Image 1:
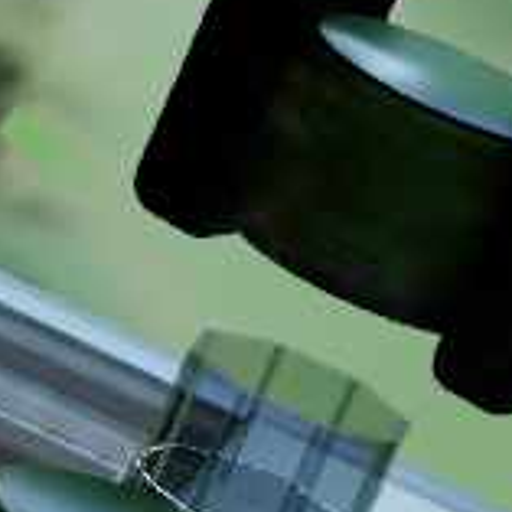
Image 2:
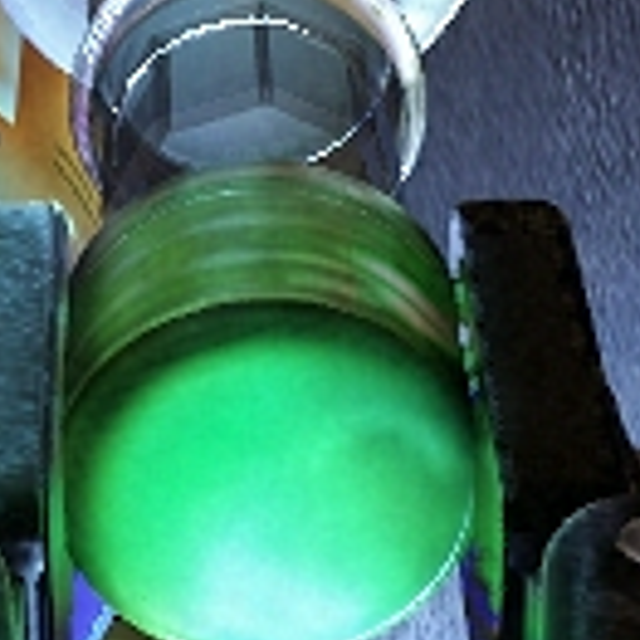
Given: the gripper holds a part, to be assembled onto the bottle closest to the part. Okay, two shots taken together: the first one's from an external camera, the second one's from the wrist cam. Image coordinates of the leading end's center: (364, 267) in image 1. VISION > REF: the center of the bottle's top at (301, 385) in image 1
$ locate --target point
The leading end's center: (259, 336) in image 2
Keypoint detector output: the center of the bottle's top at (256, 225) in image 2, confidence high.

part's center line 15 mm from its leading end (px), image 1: (436, 108)
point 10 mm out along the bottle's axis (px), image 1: (347, 279)
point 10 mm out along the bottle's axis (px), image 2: (260, 300)
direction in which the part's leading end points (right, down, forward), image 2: [0.00, -0.46, 0.89]
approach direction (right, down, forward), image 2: [-0.01, -0.46, 0.89]
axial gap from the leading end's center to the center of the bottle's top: 11 mm
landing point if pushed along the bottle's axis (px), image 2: (254, 252)
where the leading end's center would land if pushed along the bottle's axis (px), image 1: (312, 384)
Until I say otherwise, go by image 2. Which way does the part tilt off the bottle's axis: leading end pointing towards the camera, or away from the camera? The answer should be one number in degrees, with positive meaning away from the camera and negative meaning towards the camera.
0.0
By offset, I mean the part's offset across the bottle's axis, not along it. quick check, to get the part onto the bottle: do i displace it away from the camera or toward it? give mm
toward the camera, 2 mm
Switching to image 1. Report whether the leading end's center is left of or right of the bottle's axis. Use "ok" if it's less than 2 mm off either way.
ok
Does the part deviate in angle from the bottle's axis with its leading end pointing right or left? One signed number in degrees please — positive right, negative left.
-0.6
